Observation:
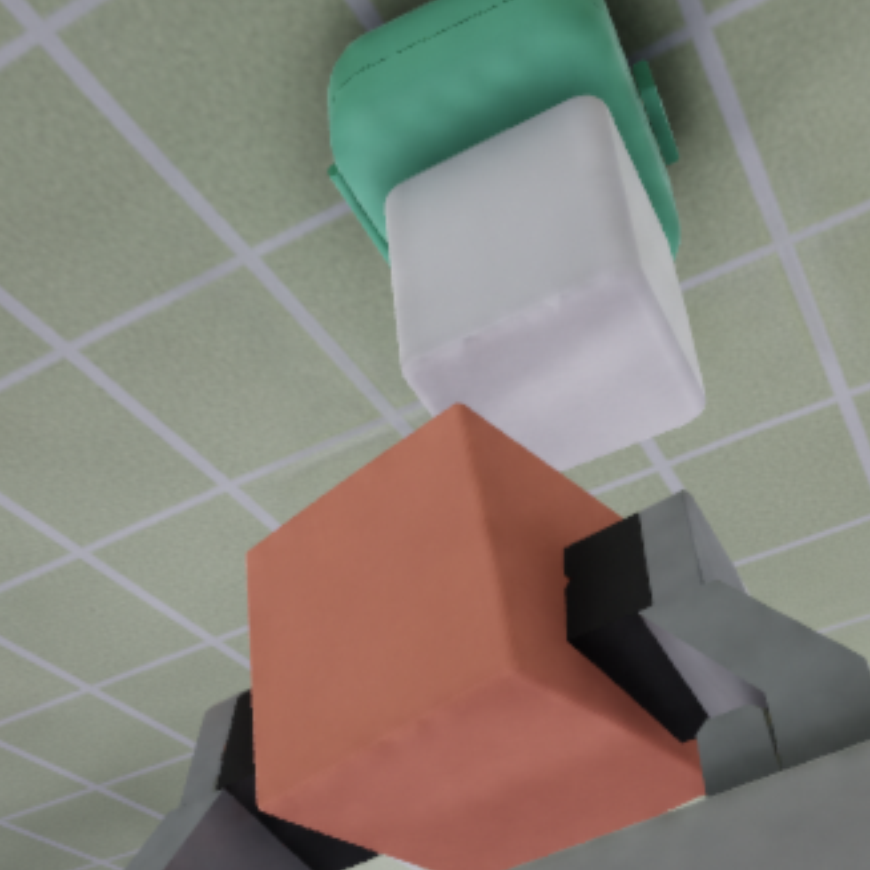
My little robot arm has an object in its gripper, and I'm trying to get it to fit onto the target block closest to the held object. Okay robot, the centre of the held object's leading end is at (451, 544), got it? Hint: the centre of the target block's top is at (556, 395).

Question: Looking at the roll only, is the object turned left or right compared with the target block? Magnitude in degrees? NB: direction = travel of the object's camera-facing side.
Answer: left, 16°
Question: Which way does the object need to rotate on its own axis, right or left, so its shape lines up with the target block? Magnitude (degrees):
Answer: right, 16°
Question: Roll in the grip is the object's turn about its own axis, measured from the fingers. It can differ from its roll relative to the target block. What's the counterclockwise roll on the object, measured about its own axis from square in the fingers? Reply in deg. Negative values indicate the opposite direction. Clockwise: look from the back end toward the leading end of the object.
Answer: 12
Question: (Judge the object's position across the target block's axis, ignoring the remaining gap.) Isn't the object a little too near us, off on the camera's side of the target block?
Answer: Yes
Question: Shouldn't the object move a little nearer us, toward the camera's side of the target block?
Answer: No
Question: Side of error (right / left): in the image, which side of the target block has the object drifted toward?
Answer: Left
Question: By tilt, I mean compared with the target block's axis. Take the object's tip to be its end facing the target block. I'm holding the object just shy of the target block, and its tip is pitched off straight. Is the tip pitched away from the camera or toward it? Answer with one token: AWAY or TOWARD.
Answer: AWAY
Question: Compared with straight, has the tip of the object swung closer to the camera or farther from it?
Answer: farther
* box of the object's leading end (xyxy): [241, 392, 653, 660]
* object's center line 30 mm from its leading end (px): (482, 767)
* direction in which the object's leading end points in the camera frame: [-0.10, -0.78, 0.62]
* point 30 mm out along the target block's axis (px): (595, 587)
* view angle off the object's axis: 51°
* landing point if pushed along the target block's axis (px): (434, 402)
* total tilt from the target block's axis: 4°
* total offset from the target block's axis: 16.1 mm
